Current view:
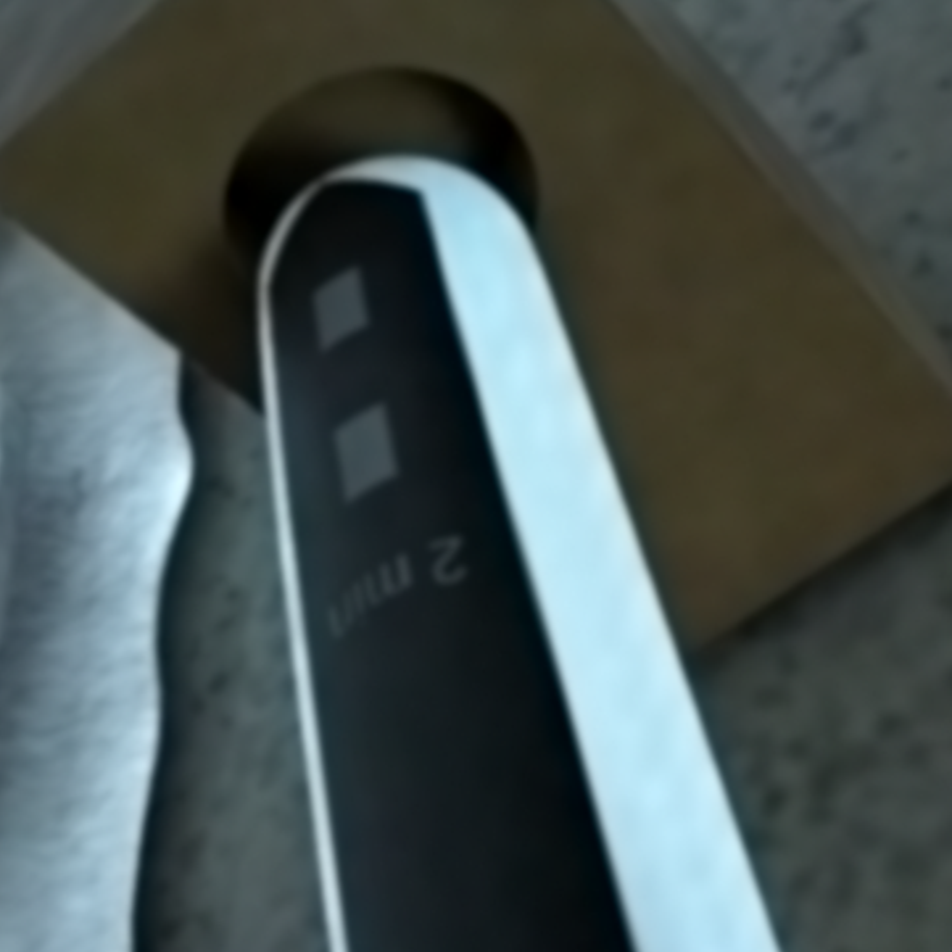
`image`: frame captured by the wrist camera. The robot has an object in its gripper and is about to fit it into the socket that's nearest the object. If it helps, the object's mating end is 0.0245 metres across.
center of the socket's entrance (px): (382, 212)
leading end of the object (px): (395, 272)
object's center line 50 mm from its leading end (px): (476, 646)
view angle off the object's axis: 31°
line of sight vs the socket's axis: 34°
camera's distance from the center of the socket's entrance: 18.7 cm
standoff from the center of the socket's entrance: 7 mm
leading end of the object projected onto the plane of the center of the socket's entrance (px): (384, 227)
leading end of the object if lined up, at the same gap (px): (393, 257)
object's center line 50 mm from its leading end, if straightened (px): (501, 689)

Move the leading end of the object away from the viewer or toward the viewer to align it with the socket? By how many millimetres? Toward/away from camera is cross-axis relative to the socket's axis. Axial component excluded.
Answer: toward, 2 mm

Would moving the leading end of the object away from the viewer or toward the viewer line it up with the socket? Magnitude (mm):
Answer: toward, 2 mm

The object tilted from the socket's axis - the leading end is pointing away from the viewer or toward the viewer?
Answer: away

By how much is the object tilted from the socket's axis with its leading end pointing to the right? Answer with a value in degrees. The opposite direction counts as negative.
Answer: 1

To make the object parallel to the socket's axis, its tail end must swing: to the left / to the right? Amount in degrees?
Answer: right, 1°
